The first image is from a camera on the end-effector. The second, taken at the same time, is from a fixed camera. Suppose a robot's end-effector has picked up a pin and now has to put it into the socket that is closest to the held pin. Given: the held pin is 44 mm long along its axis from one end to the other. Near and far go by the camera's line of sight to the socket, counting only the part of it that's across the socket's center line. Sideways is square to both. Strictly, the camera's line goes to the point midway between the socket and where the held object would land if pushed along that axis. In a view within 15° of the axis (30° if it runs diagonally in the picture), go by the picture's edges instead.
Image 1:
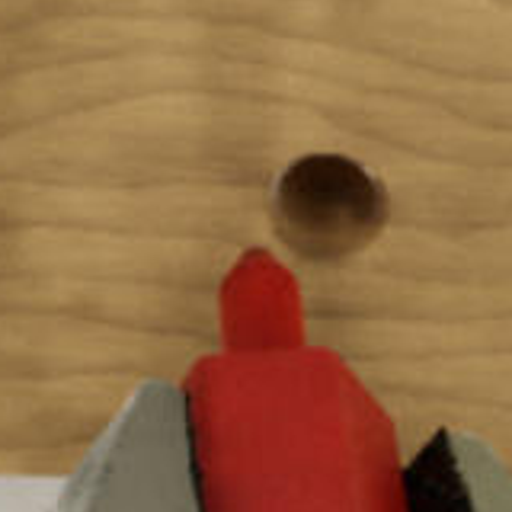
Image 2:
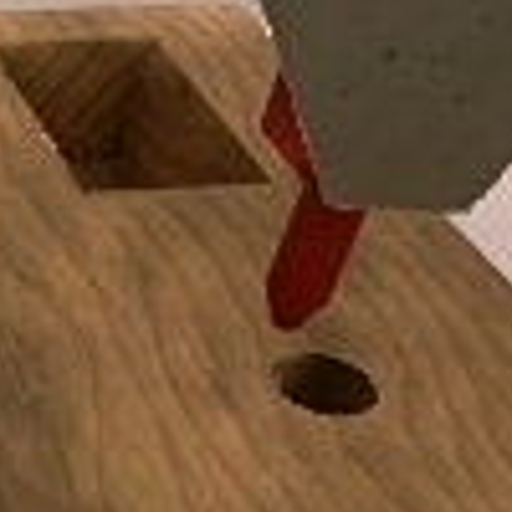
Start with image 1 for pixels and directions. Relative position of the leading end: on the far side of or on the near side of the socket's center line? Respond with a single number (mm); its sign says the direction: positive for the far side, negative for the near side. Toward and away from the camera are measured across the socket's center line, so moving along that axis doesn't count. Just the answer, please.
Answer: 3.2
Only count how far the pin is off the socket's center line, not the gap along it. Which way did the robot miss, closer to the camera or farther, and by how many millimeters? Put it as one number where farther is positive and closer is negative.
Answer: +3.2 mm
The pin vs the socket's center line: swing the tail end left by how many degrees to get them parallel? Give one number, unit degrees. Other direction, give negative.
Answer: 5
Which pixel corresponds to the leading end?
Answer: [256, 260]
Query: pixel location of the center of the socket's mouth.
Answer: [326, 206]
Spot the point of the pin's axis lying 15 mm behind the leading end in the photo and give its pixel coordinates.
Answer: [265, 372]
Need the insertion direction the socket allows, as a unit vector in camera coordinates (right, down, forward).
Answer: [0.05, -0.48, 0.87]
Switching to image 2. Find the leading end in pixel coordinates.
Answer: [283, 323]
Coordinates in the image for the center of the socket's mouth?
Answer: [323, 384]
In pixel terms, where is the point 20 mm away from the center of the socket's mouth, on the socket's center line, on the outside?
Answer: [381, 223]
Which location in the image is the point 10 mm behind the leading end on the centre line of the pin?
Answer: [314, 250]
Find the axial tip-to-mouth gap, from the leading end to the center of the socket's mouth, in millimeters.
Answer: 3.9 mm
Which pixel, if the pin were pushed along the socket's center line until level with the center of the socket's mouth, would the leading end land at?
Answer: [274, 352]
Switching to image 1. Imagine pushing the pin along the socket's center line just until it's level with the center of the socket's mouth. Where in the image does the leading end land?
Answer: [258, 233]
